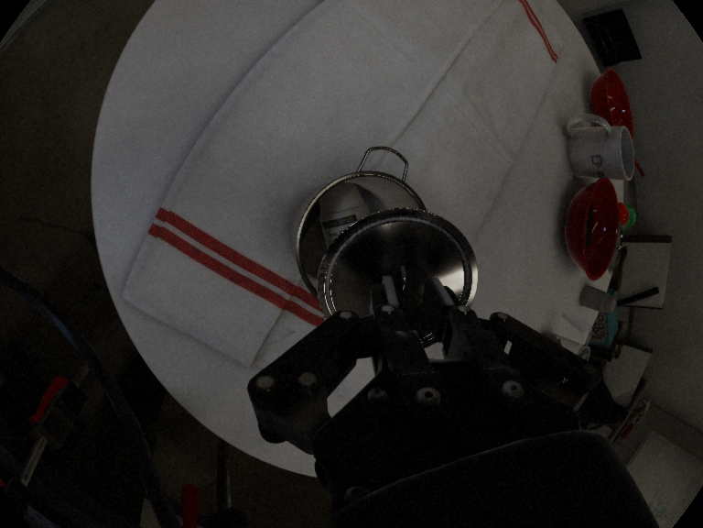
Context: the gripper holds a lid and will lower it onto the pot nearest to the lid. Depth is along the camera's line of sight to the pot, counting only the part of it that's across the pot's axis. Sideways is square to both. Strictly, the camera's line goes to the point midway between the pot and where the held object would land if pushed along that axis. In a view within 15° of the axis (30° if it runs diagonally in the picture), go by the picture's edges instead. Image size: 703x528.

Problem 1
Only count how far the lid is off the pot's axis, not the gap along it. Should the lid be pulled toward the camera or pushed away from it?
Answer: pulled

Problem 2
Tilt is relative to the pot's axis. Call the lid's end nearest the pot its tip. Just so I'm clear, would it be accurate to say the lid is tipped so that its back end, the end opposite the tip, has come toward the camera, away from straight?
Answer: Yes

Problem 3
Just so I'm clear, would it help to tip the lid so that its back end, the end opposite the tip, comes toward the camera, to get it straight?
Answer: No

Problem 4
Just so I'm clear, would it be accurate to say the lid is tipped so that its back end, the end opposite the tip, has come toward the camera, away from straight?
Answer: Yes

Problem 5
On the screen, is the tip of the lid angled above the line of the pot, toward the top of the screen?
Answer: Yes

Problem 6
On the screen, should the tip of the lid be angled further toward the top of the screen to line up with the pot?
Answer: No

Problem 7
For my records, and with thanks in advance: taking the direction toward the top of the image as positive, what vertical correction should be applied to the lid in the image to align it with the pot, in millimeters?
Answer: +14 mm

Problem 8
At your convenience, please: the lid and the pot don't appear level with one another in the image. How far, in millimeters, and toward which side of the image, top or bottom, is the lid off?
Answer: Toward the bottom, 14 mm

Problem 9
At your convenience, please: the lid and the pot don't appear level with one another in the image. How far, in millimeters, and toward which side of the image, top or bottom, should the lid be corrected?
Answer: Toward the top, 14 mm
